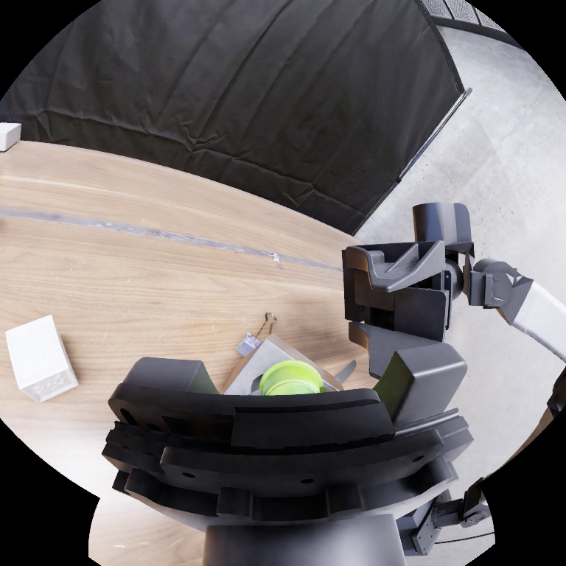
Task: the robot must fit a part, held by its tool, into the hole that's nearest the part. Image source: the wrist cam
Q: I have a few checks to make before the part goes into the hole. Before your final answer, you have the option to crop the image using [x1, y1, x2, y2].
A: [190, 280, 380, 470]
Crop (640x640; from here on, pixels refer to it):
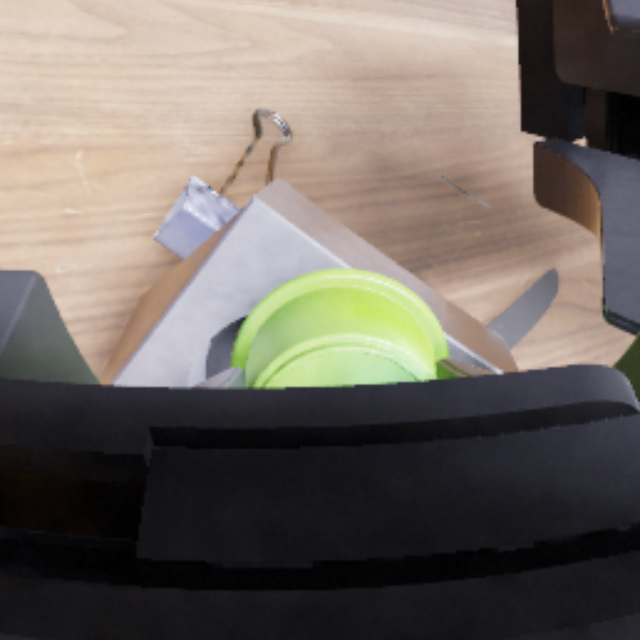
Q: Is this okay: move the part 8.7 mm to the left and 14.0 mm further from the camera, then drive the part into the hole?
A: Not yet. Swing the part's rear end 5.1 degrees to the left, pivoting on its leading end. Then make that move, and guide it straight in.
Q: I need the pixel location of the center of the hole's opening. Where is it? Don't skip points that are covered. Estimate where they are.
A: (292, 409)
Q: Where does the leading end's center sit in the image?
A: (340, 370)
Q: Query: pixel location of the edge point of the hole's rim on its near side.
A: (316, 311)
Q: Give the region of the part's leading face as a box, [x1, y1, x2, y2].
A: [231, 267, 448, 464]
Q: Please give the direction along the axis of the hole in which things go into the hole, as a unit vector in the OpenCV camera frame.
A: [0.09, 0.11, 0.99]
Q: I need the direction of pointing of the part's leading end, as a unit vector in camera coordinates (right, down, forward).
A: [0.00, 0.10, 1.00]
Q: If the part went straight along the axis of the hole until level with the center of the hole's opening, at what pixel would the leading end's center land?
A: (341, 366)
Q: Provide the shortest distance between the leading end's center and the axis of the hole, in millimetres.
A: 16.5 mm
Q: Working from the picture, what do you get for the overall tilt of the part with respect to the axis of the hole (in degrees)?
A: 5.2 degrees
